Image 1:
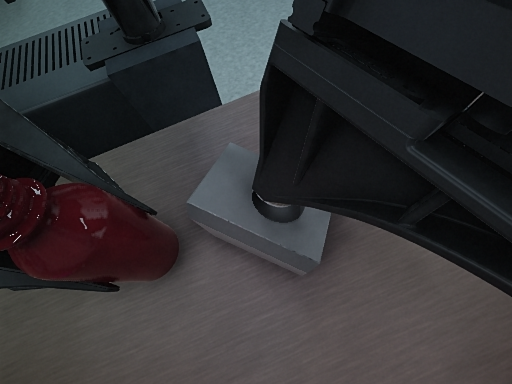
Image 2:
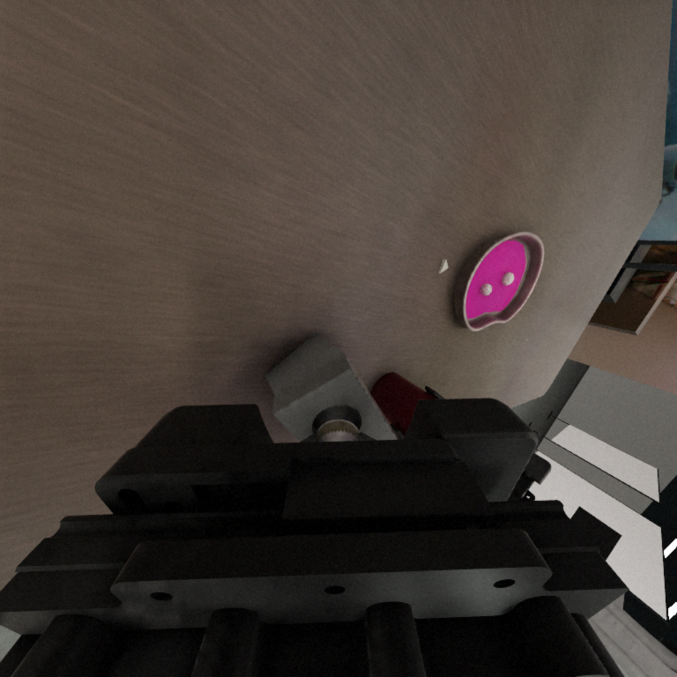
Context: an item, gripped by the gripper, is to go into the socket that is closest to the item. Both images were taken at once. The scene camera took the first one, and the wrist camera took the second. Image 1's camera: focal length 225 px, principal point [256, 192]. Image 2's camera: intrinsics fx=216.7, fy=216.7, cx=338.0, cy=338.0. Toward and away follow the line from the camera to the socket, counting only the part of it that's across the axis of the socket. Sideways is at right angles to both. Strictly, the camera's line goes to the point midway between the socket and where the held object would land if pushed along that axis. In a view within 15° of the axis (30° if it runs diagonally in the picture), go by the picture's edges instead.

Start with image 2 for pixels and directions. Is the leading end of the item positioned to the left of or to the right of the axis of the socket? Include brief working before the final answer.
Leading end at [337, 435], socket at [337, 425]
Gap along the axis ≈ 4.0 mm
Pushed straight in, it lands at [336, 431]
Its miss has a component of 1.6 px left
Scale that way ≈ 1.4 px/mm
Offset = 1.6 / 1.4 = 1.1 mm
Answer: left
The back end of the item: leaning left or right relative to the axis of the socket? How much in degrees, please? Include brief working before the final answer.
Leading end at [337, 435]
10 mm back along its center line: [338, 447]
If it were straight, that would be at [340, 447]
The difference has a component of 2.0 px left
At about 1.51 px/mm, that's 2.0 / 1.51 = 1.3 mm
Its back end leans asin(1.3 / 10) = 7° that way, so its leading end points right
Answer: 7 degrees left
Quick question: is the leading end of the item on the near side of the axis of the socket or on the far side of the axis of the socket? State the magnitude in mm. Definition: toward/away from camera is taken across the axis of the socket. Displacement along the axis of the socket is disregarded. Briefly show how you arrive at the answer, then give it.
Image 2: leading end at [337, 435], socket at [337, 425]
Image 1: leading end at [275, 188], socket at [278, 197]
Let g be the gap along the axis, d the offset away from image 2's camera, and s the offset to the right in image 2
s ≈ -1.1 mm
In image 2 it looks 6.8 mm out along the axis: 0.72 g + 0.69 d = 6.8
In image 1 it looks -5.0 mm across the axis (right is positive): -0.96 d - 0.29 s = -5.0
Solving: g = 4.1 mm, d = 5.5 mm
Answer: 5.5 mm to the far side
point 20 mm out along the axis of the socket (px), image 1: [288, 179]
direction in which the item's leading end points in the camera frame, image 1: [-0.31, 0.59, 0.74]
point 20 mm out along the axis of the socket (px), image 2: [342, 449]
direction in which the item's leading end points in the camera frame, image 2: [-0.03, -0.39, 0.92]
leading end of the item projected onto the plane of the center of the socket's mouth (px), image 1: [273, 191]
